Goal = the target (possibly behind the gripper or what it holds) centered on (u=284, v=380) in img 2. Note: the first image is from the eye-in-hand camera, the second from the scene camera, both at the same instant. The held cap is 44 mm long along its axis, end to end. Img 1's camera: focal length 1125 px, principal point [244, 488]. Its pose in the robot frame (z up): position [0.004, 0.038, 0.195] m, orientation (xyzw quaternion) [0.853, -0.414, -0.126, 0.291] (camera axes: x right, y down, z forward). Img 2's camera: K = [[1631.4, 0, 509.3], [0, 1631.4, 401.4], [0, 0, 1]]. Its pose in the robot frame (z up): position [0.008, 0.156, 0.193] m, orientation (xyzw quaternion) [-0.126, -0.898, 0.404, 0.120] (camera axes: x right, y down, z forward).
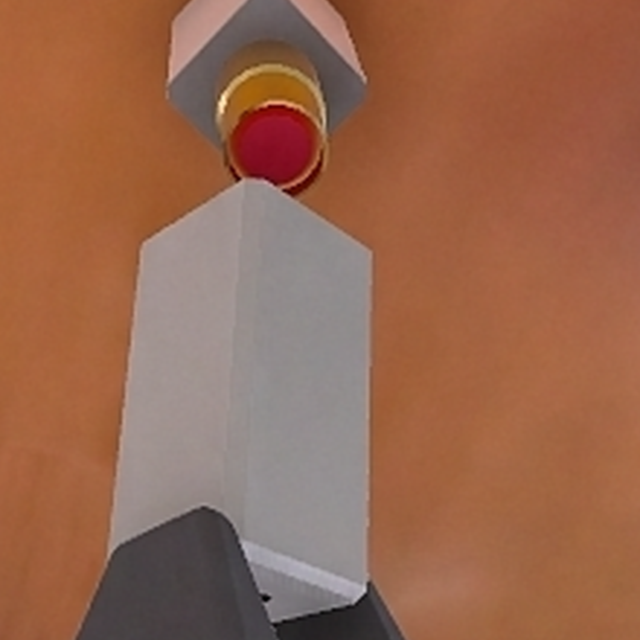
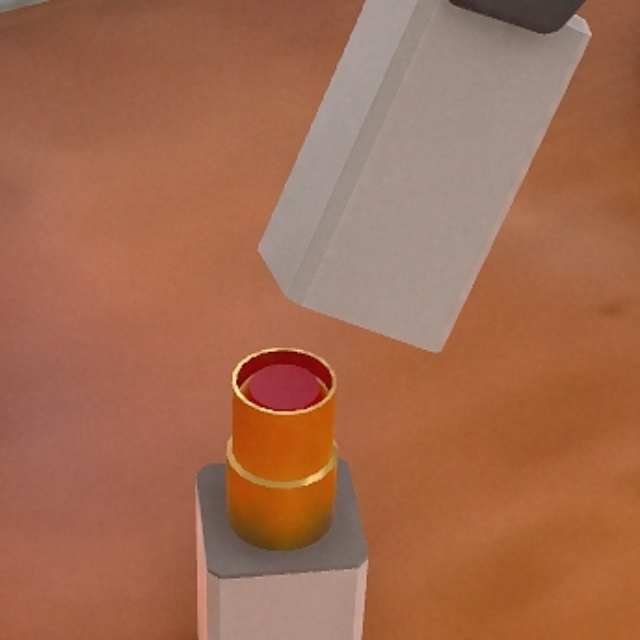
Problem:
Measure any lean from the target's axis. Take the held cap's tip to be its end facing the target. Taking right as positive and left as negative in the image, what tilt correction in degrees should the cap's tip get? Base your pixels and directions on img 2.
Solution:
21°
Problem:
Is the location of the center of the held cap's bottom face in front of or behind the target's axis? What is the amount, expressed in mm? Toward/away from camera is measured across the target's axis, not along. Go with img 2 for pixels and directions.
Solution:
5.8 mm behind
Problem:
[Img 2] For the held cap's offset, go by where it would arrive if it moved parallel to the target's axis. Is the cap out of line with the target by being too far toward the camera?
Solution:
No
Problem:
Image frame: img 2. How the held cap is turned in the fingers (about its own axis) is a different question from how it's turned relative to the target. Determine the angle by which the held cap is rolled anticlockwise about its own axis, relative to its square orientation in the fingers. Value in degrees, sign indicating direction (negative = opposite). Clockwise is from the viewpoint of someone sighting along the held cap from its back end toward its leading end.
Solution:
3
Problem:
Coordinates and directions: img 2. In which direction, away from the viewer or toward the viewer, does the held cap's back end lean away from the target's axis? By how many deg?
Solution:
23 degrees away
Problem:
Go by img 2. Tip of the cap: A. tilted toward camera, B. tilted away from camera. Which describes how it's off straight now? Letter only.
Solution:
A
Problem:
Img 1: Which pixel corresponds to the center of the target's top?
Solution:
[275, 153]
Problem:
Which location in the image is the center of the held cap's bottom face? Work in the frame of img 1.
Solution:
[256, 253]
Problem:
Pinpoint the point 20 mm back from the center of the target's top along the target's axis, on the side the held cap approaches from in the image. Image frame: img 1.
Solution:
[284, 219]
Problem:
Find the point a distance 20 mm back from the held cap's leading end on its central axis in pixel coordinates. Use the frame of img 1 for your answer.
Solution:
[247, 398]
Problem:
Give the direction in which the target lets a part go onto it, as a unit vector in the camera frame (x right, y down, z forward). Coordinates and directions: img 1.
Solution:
[-0.03, -0.60, 0.80]
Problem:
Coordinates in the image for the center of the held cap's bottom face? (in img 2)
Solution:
[348, 299]
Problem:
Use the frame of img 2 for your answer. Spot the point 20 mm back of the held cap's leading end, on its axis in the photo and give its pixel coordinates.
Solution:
[413, 155]
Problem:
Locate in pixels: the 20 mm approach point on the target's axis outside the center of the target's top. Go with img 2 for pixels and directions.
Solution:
[288, 251]
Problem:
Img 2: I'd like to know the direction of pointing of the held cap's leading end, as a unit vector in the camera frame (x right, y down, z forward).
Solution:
[-0.43, 0.87, 0.24]
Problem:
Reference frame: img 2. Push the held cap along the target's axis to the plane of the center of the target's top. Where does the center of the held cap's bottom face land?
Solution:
[344, 354]
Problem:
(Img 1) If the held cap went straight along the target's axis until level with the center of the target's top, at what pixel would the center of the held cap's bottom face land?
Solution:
[253, 222]
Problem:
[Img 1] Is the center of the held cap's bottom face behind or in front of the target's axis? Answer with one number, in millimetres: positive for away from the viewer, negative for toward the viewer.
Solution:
8.7
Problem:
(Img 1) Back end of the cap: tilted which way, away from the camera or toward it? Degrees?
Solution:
Away from the camera, 30°
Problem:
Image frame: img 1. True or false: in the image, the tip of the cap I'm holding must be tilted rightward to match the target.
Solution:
False
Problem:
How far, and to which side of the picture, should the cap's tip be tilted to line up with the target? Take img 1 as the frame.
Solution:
8° to the left
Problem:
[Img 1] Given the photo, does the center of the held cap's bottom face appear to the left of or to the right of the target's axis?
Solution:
Left
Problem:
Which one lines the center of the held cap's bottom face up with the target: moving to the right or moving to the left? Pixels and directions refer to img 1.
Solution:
Right
